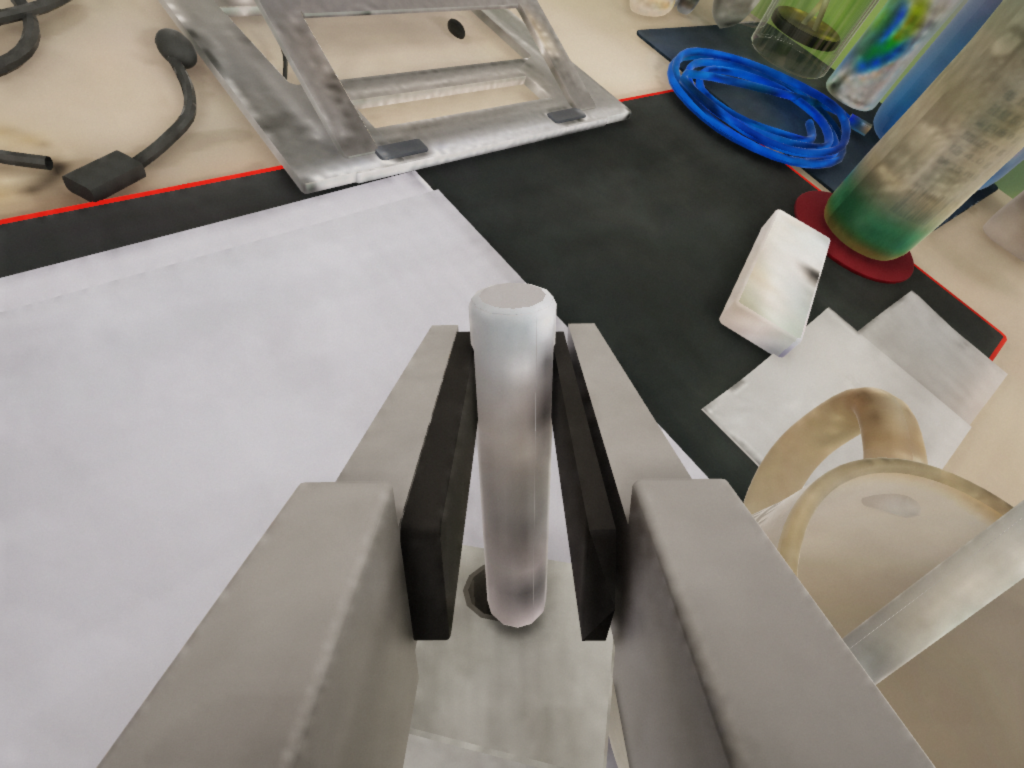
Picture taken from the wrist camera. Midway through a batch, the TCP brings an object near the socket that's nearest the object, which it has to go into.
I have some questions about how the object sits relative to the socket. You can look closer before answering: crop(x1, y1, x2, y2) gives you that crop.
crop(360, 390, 700, 730)
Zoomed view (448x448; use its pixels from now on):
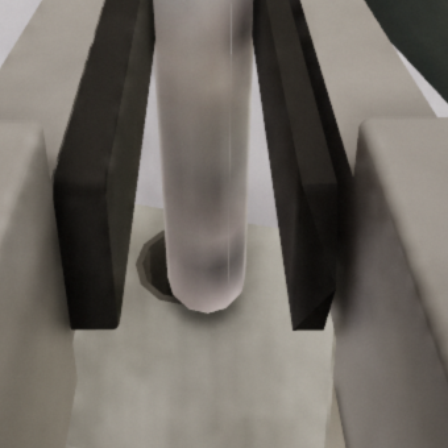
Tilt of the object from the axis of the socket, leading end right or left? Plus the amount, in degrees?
0 degrees
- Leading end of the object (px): x=206, y=281
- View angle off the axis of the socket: 43 degrees
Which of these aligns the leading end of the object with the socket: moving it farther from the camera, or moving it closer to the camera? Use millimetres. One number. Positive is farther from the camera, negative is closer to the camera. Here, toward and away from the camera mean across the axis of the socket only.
8.4
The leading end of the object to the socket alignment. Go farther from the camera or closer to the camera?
Farther
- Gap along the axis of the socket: 5.0 mm
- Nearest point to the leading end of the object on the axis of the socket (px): x=185, y=240
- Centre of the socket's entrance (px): x=185, y=262
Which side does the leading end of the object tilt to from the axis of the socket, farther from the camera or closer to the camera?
Farther
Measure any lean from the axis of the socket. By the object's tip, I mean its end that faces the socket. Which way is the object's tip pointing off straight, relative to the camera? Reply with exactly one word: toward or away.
away
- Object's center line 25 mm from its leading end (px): x=205, y=167
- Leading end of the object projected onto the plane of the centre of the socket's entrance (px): x=206, y=304
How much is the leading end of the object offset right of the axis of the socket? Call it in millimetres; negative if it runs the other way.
3.3
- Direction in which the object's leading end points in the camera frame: [0.01, 0.84, 0.54]
